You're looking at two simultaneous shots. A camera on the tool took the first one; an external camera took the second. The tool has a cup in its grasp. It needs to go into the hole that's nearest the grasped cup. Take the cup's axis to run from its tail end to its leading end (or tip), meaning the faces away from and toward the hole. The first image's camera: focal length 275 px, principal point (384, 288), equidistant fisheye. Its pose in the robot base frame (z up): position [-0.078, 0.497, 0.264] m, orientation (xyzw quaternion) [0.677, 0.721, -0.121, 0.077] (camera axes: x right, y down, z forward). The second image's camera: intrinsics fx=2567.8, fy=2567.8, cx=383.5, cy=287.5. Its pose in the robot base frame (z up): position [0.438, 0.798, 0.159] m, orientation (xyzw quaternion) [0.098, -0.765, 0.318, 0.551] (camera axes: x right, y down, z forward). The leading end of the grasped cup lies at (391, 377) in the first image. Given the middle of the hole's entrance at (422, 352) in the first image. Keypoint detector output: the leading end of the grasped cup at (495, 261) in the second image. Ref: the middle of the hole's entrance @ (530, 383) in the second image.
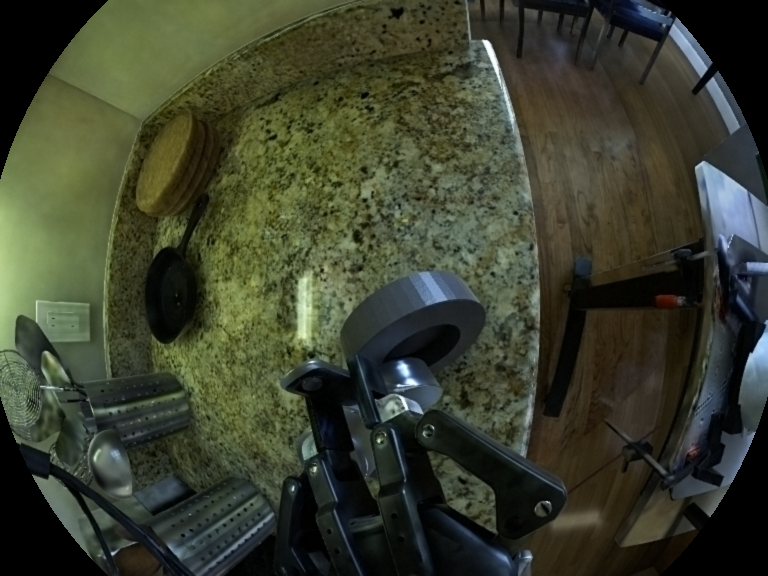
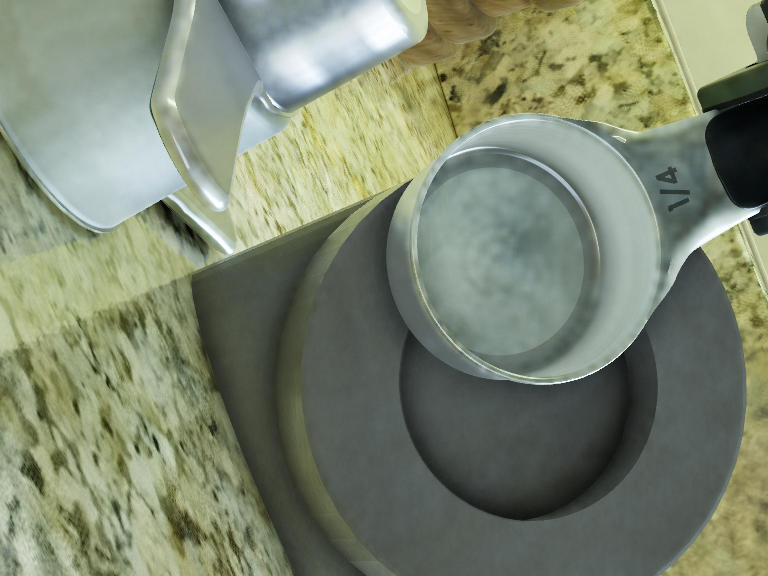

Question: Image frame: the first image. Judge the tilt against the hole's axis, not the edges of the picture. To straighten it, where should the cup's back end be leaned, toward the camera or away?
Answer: It should be leaned away from the camera.
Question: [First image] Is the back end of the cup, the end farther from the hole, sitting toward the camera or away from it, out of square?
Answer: Toward the camera
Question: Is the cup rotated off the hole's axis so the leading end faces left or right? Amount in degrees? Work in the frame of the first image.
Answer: 0 degrees
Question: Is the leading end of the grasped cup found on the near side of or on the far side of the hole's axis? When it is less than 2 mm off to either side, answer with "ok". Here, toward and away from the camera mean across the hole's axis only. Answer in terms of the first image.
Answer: Far side
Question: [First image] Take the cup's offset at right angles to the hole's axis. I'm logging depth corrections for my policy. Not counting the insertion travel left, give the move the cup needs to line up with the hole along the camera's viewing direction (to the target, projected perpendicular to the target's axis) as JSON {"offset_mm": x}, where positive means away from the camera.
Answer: {"offset_mm": -6.6}
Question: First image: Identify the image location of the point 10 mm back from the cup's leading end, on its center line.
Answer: (396, 389)
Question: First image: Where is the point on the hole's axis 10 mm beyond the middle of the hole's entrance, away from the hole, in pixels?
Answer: (428, 363)
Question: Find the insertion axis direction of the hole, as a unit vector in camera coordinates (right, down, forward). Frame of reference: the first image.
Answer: [-0.35, -0.68, 0.64]
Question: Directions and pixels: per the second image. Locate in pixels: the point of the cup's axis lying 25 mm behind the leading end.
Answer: (538, 248)
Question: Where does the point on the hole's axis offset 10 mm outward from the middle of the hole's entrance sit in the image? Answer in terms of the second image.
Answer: (545, 380)
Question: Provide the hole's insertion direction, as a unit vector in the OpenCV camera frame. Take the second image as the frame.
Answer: [-0.28, 0.09, 0.96]
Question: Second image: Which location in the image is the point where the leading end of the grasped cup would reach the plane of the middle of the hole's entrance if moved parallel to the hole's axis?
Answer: (489, 263)
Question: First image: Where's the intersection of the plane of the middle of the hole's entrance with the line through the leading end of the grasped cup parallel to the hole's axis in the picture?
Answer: (389, 372)
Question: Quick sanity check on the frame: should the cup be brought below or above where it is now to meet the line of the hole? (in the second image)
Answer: Below
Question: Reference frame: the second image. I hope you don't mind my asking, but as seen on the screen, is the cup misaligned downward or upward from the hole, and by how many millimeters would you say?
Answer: Upward, 28.9 mm
